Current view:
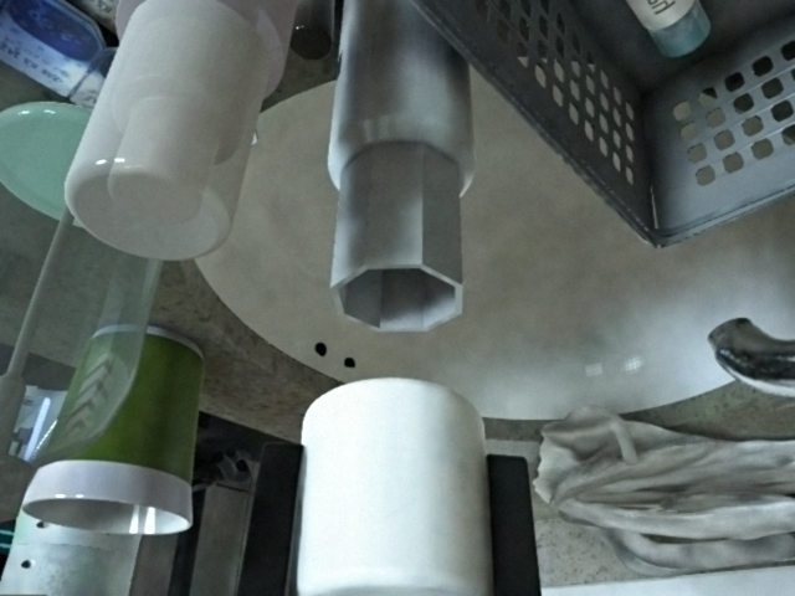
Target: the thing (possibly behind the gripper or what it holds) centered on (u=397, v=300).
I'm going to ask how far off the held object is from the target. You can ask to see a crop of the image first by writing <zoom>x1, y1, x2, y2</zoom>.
<zoom>150, 126, 620, 596</zoom>
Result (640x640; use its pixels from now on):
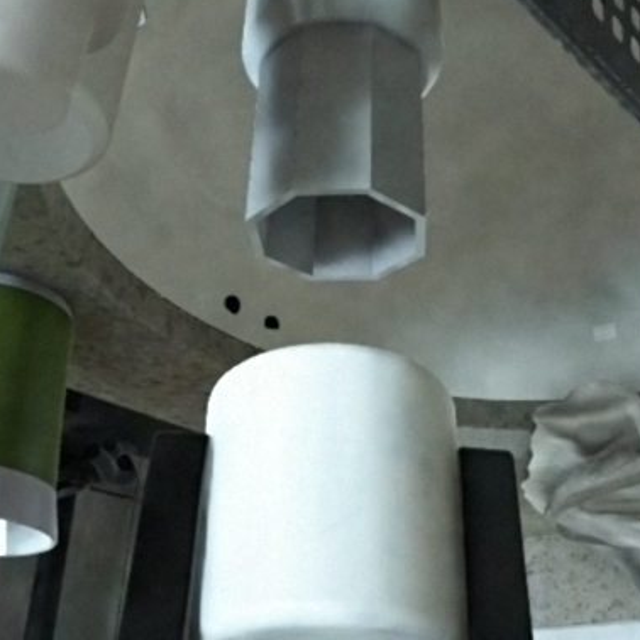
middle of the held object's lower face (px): (331, 401)
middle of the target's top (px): (337, 238)
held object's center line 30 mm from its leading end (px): (327, 624)
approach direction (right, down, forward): [0.03, -0.85, 0.52]
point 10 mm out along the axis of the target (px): (335, 296)
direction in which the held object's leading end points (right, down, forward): [0.02, -0.78, 0.63]
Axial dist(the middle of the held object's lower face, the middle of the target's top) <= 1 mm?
no
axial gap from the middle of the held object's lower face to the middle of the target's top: 25.2 mm
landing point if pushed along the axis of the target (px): (336, 248)
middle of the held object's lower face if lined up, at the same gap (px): (332, 393)
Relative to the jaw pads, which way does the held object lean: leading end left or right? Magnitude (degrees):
left, 1 degree
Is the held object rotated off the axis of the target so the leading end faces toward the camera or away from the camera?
away
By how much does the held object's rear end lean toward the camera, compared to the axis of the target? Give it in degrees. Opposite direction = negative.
8
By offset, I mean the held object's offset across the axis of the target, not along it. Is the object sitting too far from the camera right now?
Yes
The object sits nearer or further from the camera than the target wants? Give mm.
Further, 3.1 mm.
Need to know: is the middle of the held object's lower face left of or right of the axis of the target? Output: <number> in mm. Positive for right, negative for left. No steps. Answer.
-0.1
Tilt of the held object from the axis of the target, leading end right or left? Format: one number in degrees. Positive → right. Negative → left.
0
